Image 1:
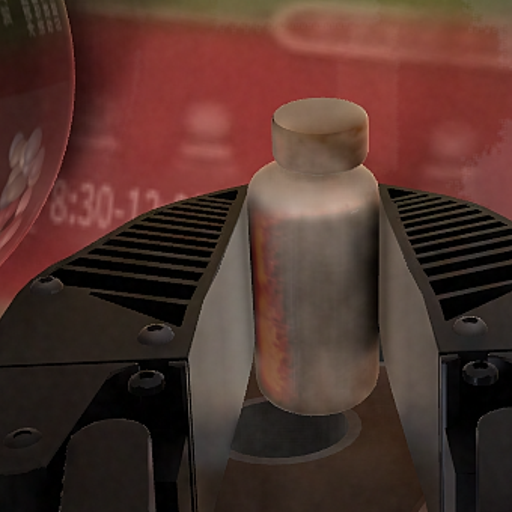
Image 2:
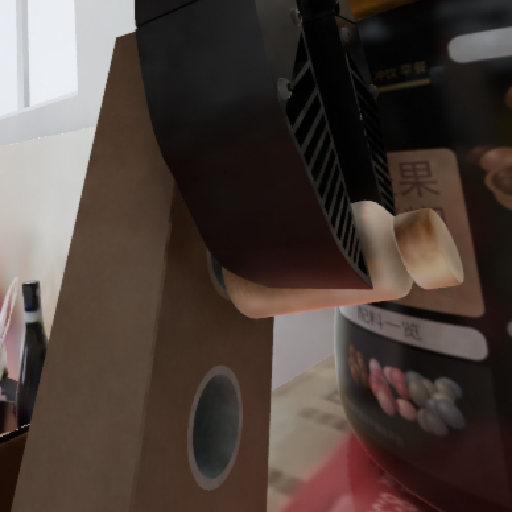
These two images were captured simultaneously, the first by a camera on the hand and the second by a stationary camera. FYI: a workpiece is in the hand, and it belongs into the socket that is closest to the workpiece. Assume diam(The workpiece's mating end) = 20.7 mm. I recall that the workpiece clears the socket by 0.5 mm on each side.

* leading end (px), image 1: [317, 381]
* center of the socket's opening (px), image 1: [283, 426]
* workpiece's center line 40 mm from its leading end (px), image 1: [313, 167]
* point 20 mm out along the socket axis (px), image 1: [280, 309]
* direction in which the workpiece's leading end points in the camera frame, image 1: [0.00, 0.93, 0.37]
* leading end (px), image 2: [242, 276]
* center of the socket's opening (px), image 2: [231, 249]
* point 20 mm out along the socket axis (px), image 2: [301, 253]
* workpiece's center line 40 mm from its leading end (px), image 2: [401, 244]
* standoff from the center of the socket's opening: 5.6 mm
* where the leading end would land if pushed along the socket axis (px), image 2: [223, 274]
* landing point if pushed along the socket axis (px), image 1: [318, 412]

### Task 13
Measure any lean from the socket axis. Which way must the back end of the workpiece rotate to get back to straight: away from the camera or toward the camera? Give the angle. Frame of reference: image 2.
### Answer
Away from the camera, 4.3°

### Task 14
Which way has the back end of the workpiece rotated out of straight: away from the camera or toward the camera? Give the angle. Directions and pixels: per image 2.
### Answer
Toward the camera, 4.3°

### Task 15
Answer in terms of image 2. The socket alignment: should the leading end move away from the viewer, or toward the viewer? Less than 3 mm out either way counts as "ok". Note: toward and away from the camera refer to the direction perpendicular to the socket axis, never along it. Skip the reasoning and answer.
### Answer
away

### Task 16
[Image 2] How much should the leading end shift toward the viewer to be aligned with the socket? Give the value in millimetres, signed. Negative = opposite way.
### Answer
-4.0

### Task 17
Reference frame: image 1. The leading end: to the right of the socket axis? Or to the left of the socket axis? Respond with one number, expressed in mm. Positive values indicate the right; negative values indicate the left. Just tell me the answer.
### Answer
5.9

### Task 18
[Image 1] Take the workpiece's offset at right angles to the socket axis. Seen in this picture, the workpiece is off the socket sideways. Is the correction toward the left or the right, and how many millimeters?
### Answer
Toward the left, 5.9 mm

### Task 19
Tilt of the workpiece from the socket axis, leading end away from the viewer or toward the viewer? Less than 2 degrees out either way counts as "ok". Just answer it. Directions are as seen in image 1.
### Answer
away

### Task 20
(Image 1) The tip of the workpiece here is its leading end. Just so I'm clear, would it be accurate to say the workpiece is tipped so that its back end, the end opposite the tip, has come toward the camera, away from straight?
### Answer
Yes
